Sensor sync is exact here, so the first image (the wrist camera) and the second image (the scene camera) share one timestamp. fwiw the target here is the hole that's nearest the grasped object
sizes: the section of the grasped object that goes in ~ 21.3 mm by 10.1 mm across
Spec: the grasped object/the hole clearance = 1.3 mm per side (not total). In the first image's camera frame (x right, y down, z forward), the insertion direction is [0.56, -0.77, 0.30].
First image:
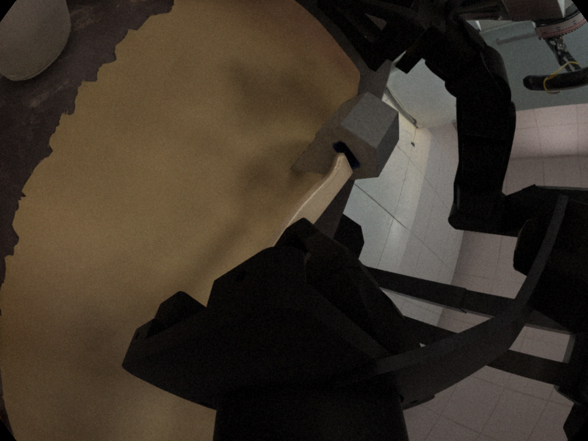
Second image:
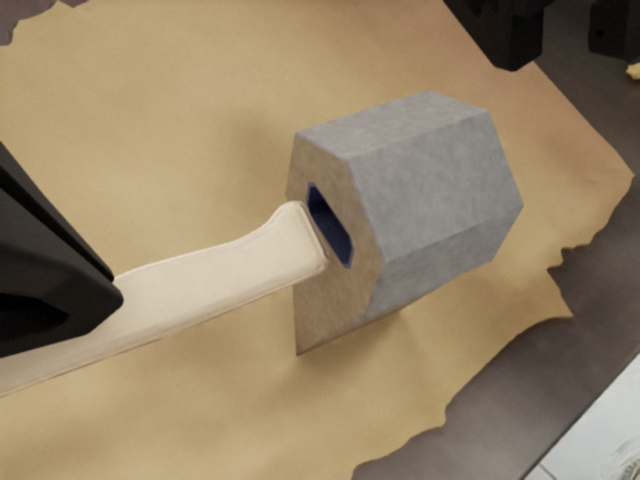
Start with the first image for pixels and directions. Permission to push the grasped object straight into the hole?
No. Tilt the grasped object's rear end 4 degrees to the right and 2 degrees toward the viewer, pivoting on its leading end. Turn it 17 degrees anticlockwise, as seen from its rear end. Move the grasped object 2.1 mm to the left. Then slide it straight in.

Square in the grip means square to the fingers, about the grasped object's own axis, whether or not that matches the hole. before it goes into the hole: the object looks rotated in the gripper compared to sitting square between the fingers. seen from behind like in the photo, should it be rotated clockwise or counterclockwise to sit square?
counterclockwise

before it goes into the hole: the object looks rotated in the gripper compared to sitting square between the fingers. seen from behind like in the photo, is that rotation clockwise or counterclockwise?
clockwise
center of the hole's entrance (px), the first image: (346, 155)
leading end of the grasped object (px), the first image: (345, 161)
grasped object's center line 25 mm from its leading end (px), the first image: (325, 185)
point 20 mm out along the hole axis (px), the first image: (333, 174)
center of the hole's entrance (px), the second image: (329, 225)
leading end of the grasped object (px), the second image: (316, 234)
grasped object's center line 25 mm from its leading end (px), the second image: (233, 265)
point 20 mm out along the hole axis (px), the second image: (266, 248)
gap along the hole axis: 5.4 mm
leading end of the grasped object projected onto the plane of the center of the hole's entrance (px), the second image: (332, 227)
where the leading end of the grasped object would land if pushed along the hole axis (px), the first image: (348, 157)
